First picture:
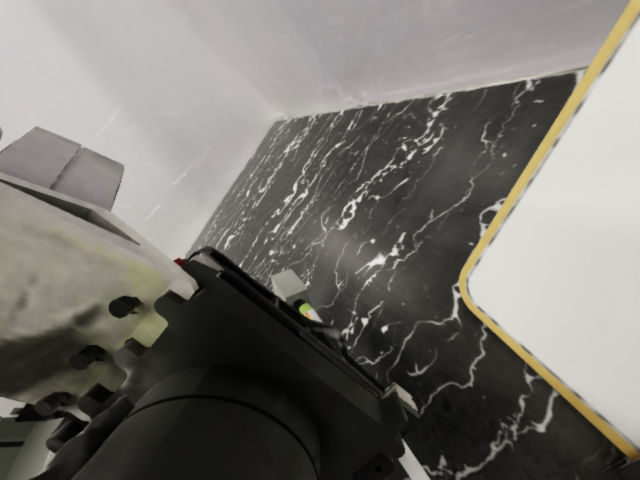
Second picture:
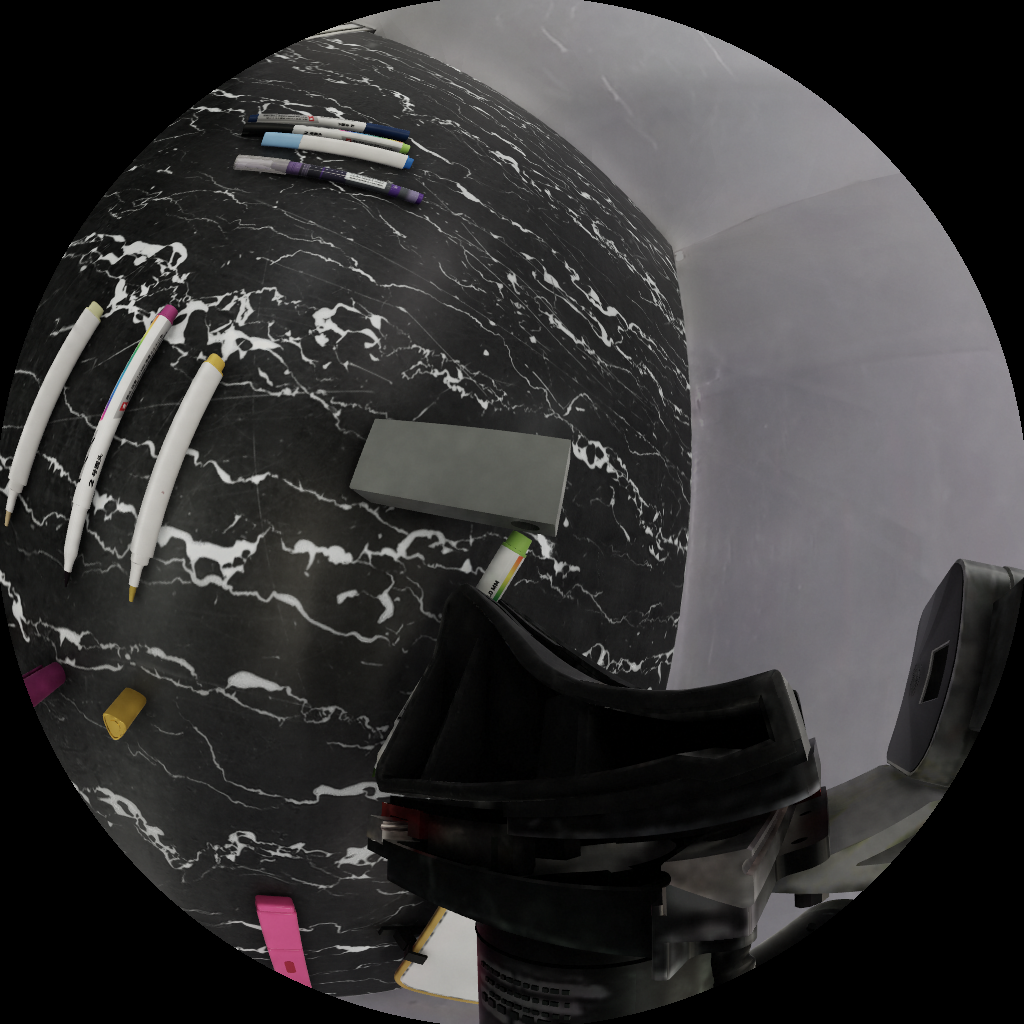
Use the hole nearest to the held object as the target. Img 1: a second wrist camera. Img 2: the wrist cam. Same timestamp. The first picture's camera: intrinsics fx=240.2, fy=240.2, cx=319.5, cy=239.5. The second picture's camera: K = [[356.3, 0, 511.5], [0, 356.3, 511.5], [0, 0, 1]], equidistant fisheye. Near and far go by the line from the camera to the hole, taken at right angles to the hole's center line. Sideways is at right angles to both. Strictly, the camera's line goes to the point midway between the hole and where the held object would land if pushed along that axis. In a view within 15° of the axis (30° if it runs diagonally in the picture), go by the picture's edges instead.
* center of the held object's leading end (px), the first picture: [303, 306]
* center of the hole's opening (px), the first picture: [298, 305]
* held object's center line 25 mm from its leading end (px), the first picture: [321, 332]
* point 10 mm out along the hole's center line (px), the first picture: [304, 312]
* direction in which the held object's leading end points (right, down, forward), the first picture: [-0.56, -0.60, 0.57]
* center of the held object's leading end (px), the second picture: [522, 535]
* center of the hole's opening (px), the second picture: [525, 526]
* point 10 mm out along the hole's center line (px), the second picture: [519, 550]
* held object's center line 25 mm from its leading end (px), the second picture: [490, 588]
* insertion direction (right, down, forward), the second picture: [0.22, -0.94, 0.27]
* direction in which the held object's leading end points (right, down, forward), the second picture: [0.51, -0.85, 0.10]
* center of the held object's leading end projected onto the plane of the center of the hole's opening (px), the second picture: [524, 527]
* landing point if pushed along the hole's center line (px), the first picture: [301, 304]

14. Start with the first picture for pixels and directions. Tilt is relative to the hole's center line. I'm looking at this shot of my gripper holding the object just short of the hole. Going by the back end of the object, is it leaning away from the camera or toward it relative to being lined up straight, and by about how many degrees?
Away from the camera, 20°

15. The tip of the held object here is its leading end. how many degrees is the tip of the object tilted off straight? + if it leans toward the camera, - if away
+20°

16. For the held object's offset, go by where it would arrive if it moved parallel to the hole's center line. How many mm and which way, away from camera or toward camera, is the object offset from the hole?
1.5 mm away from the camera.

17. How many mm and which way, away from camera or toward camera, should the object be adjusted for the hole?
1.5 mm toward the camera.

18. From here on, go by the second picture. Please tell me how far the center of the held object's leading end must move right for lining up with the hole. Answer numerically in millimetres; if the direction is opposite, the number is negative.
0.1
